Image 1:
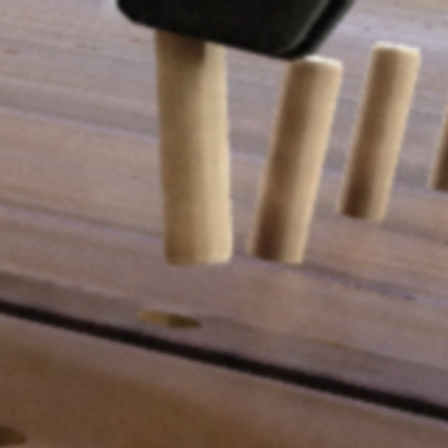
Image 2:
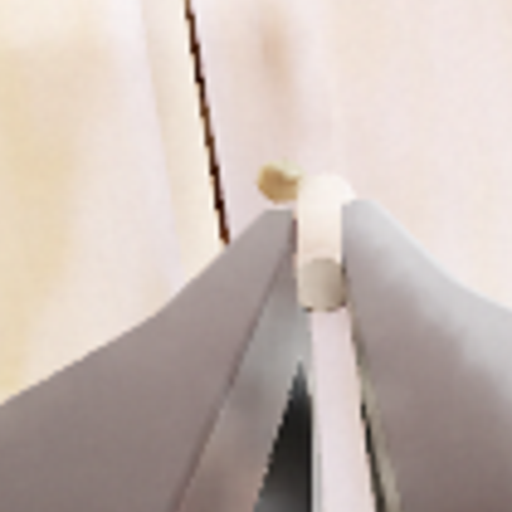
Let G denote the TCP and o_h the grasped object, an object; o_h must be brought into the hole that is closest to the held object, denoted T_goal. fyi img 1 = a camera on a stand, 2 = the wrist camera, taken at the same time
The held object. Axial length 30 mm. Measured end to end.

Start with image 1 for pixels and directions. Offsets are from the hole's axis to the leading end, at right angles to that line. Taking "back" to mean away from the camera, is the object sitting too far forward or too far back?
too far back

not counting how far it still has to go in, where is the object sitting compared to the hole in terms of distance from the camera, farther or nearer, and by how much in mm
farther, 4.5 mm

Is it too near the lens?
No

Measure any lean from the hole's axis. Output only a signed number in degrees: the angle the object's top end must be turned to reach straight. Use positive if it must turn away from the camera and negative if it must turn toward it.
-9

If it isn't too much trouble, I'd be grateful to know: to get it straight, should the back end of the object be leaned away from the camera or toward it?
Toward

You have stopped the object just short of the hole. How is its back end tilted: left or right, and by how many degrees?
Left, 14°

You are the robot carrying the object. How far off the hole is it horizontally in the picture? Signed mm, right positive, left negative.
+1.5 mm

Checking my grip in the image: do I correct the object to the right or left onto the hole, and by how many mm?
Left, 1.5 mm

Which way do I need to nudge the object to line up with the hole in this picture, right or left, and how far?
Left, 1.5 mm
